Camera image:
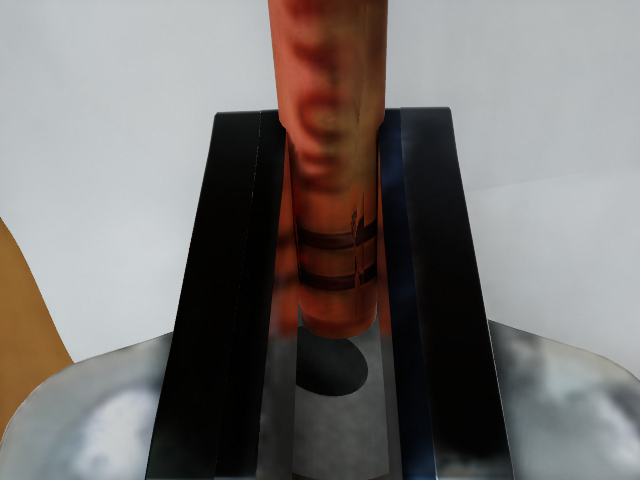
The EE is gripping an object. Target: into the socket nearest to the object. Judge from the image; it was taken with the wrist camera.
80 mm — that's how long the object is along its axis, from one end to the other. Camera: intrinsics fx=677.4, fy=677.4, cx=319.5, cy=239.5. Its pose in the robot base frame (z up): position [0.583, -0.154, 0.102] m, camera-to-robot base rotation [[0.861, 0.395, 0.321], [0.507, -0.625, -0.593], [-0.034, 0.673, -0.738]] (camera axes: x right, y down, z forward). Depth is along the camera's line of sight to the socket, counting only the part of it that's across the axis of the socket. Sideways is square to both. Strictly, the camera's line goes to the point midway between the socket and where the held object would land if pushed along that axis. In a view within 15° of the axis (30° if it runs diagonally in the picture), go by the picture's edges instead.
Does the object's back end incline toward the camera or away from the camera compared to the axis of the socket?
toward

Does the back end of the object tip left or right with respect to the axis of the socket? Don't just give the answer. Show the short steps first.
Leading end at [338, 316]
30 mm back along its center line: [330, 115]
If it were straight, that would be at [440, 125]
The difference has a component of 99.2 px left
At about 10.39 px/mm, that's 99.2 / 10.39 = 9.5 mm
Its back end leans asin(9.5 / 30) = 18° that way, so its leading end points right
Answer: left

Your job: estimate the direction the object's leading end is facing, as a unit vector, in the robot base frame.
[0.54, -0.84, -0.04]

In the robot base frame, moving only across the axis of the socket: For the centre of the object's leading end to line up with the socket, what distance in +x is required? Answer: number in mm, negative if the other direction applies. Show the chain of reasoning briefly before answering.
Move right ≈ 0.7 mm, along [0.92, 0.20, 0.35]
Move away from the camera ≈ -2.0 mm, along [0.34, 0.07, -0.94]
x: 0.7 × 0.92 + -2.0 × 0.34 = 0.0 mm
Answer: 0.0

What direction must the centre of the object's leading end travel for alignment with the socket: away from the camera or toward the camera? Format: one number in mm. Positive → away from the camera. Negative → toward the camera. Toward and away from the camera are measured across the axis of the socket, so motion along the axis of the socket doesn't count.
-2.0

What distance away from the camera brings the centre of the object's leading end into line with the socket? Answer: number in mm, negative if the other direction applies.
-2.0

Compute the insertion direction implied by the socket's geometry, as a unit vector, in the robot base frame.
[0.21, -0.98, 0.00]
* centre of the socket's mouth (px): [321, 359]
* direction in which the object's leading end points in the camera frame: [0.04, 0.71, 0.70]
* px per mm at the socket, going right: 7.7
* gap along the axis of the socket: 6.4 mm
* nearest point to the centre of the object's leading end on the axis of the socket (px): [337, 329]
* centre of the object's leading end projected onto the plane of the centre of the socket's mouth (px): [322, 346]
